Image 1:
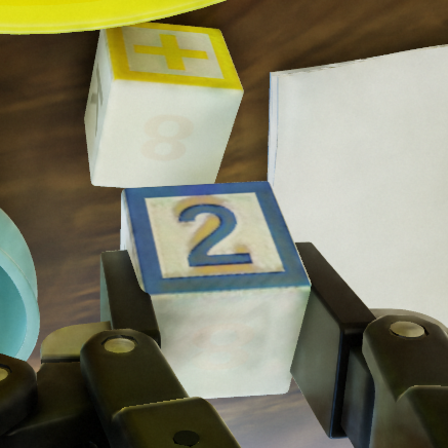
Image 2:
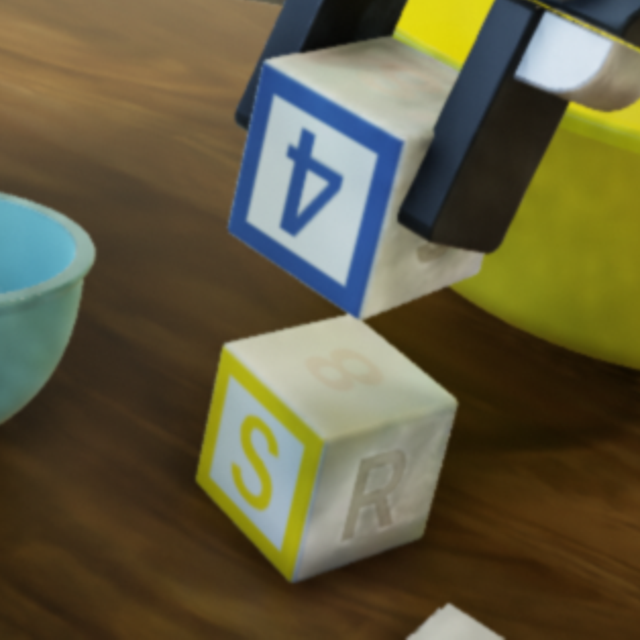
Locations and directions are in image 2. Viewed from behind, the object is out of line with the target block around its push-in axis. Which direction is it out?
Counterclockwise
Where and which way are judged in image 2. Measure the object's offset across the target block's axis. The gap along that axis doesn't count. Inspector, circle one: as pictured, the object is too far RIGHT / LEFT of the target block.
Left
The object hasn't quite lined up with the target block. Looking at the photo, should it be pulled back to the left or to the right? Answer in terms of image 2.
It should be pulled back to the right.
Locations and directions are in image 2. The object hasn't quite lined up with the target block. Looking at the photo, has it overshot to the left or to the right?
It has overshot to the left.
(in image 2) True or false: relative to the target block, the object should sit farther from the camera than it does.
True
